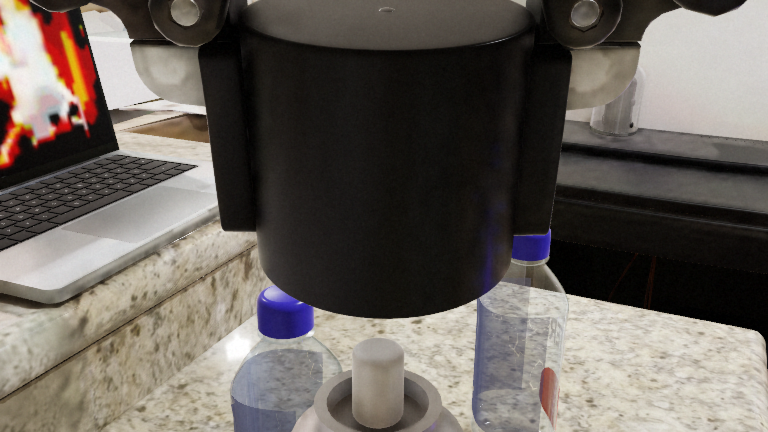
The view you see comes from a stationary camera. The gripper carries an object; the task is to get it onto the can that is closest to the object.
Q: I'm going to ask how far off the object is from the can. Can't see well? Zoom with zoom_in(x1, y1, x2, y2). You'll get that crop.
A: zoom_in(170, 20, 580, 430)
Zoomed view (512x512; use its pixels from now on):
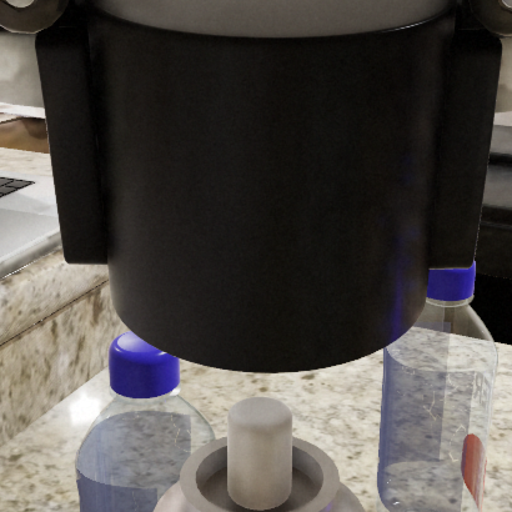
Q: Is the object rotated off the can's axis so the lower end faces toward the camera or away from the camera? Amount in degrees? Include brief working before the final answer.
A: If it were straight, the object would be seen about 67° from end-on
It's seen about 59° from end-on
Its top leans 67 - 59 = 8° toward the camera, so its lower end points away from the camera
Answer: 8° away
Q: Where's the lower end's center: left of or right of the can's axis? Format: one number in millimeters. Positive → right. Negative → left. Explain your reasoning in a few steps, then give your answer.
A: Lower end at [268, 280], can at [259, 410]
Gap along the axis ≈ 28.1 mm
Pushed straight on, it lands at [267, 428]
Its miss has a component of 7.8 px right
Scale that way ≈ 5.6 px/mm
Offset = 7.8 / 5.6 = 1.4 mm
Answer: 1.4
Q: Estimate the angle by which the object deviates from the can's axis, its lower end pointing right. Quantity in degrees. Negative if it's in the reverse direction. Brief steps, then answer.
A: Lower end at [268, 280]
30 mm back along its center line: [269, 107]
If it were straight, that would be at [269, 99]
The difference has a component of 0.3 px left
At about 6.63 px/mm, that's 0.3 / 6.63 = 0.0 mm
Its top leans asin(0.0 / 30) = 0° that way
Answer: 0
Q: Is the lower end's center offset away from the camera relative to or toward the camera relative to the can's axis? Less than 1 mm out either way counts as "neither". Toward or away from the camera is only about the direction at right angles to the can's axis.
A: Toward
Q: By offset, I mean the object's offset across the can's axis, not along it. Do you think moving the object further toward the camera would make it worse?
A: Yes
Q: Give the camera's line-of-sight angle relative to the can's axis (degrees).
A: 59
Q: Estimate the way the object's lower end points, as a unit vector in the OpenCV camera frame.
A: [0.00, 0.88, 0.48]
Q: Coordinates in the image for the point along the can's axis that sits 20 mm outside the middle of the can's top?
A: [260, 309]
